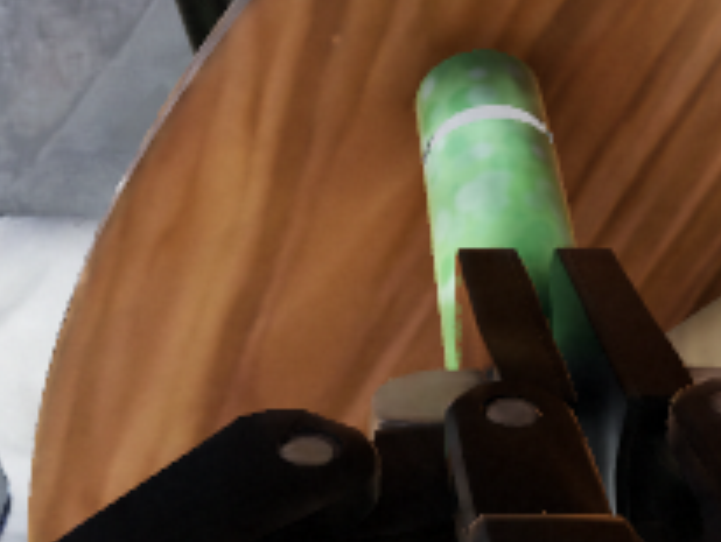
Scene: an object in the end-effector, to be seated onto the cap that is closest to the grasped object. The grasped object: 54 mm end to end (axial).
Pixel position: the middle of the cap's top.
(484, 135)

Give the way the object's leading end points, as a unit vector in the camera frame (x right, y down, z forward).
[-0.04, -0.67, 0.74]

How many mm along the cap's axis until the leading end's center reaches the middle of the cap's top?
3.3 mm

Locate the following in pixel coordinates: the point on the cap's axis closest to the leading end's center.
(487, 150)

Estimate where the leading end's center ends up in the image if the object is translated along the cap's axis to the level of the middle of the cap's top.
(483, 127)

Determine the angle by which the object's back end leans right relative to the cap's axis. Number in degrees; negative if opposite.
-1

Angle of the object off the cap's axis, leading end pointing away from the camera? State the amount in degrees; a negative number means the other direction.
-4

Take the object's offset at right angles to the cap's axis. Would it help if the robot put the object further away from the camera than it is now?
Yes
